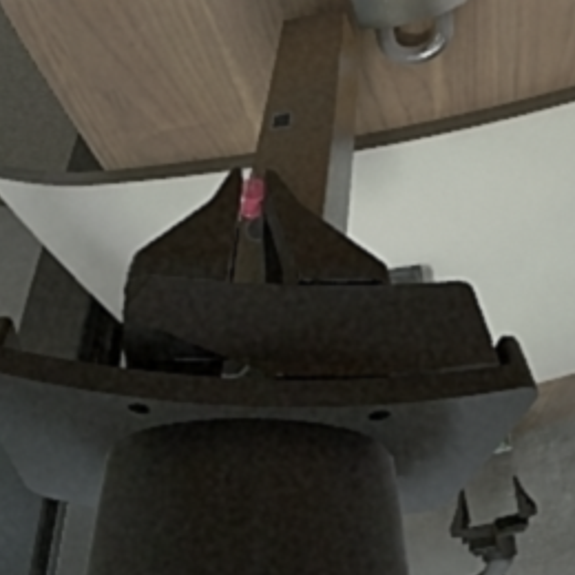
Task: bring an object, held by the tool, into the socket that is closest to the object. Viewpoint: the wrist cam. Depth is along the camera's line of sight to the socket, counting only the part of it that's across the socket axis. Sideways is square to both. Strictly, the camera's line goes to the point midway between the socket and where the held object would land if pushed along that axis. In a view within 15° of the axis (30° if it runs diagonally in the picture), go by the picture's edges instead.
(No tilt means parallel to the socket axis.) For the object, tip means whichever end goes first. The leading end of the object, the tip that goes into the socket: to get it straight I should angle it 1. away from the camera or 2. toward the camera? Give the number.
2
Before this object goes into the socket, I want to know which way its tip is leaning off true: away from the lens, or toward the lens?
Away from the lens
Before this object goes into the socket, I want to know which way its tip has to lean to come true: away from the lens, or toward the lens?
Toward the lens
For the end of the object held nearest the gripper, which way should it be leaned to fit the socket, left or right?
left
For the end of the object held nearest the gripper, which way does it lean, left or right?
right
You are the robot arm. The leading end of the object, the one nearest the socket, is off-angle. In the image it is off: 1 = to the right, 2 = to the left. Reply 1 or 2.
2
